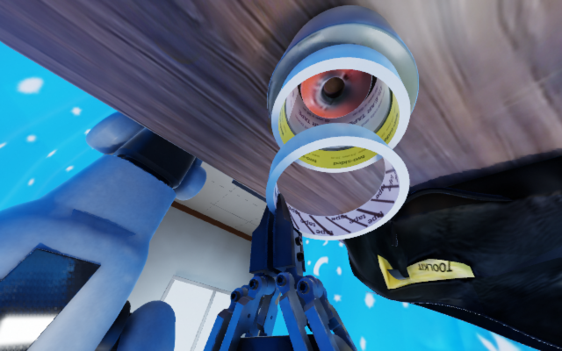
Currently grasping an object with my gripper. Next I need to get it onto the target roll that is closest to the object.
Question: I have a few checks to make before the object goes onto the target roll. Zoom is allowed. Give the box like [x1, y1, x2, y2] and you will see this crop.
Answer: [220, 0, 490, 270]
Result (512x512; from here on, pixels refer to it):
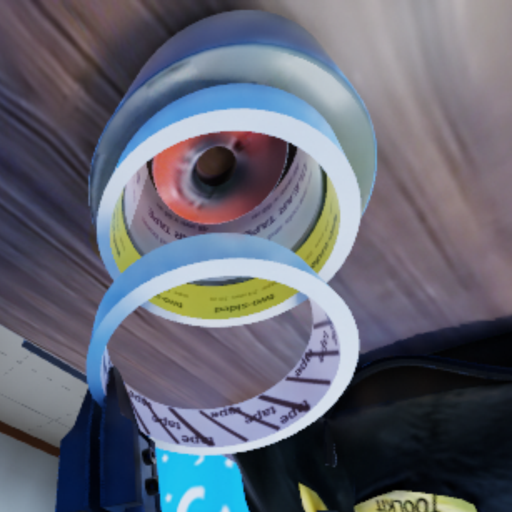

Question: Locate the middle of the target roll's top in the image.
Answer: (213, 248)

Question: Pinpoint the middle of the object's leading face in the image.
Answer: (204, 343)

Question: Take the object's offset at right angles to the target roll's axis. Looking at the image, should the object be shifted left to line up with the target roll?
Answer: No

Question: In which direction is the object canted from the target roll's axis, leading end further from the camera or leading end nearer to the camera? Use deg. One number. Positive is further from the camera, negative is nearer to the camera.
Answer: 14

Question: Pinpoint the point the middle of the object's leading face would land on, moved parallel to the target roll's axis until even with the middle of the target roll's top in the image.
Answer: (206, 306)

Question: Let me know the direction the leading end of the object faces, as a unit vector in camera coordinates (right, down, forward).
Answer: [0.07, -0.59, 0.81]

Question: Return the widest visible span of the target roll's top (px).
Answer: 269

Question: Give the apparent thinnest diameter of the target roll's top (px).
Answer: 214

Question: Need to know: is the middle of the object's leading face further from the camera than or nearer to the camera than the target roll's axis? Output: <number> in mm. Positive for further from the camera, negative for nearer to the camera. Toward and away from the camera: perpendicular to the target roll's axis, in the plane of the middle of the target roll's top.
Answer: 32.7

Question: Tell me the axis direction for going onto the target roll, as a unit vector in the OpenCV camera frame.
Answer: [0.22, -0.77, 0.61]

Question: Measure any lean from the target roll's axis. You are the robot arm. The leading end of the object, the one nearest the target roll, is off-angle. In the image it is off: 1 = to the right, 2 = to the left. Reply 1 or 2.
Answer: 2

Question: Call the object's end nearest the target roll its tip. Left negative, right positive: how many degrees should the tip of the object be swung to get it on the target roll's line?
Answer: 11°

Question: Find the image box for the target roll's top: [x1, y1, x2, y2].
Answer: [96, 109, 360, 326]

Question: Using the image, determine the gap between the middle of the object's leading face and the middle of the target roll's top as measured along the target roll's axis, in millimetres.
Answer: 22.2
